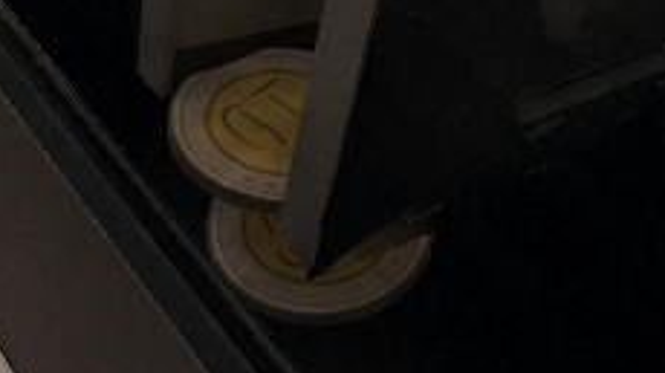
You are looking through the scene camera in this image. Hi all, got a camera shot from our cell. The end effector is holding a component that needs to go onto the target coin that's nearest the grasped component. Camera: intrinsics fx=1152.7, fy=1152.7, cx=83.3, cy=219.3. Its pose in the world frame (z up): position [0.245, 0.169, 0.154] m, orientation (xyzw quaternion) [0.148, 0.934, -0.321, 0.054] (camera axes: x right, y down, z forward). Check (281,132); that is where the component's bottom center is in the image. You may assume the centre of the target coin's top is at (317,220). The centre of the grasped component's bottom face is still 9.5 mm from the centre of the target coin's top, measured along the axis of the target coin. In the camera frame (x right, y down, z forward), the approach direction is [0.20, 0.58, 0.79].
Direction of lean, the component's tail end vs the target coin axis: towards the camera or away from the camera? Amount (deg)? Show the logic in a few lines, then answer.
If it were straight, the component would be seen about 40° from end-on
It's seen about 47° from end-on
Its tail end leans 47 - 40 = 7° away from the camera, so its bottom points towards the camera
Final answer: Away, 7 degrees
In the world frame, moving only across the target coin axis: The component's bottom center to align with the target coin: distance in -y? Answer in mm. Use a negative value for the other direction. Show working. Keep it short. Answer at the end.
Move right ≈ 3.3 mm, along [-0.96, 0.29, 0.00]
Move away from the camera ≈ -6.2 mm, along [-0.29, -0.96, 0.00]
y: 3.3 × 0.29 + -6.2 × -0.96 = 6.9 mm
Final answer: -6.9
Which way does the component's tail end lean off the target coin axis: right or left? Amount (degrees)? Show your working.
Bottom at (281,132)
10 mm back along its center line: (291,66)
If it were straight, that would be at (276,73)
The difference has a component of 15.5 px right
At about 9.2 px/mm, that's 15.5 / 9.2 = 1.7 mm
Its tail end leans asin(1.7 / 10) = 10° that way, so its bottom points left
Final answer: Right, 10 degrees
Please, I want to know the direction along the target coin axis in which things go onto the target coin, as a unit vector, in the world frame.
[0.00, 0.00, -1.00]
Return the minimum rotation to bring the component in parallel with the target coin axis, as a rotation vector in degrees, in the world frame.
[-3, 11, 0]
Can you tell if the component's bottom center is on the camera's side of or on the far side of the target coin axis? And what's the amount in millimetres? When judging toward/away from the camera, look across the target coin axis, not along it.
Far side, 6.2 mm
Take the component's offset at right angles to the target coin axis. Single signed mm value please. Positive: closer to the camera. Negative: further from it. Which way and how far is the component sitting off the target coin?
-6.2
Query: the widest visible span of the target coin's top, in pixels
228 px
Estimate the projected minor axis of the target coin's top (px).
181 px
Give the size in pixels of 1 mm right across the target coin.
8.5
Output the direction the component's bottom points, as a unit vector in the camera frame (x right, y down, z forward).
[0.02, 0.68, 0.74]
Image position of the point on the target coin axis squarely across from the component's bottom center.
(314,171)
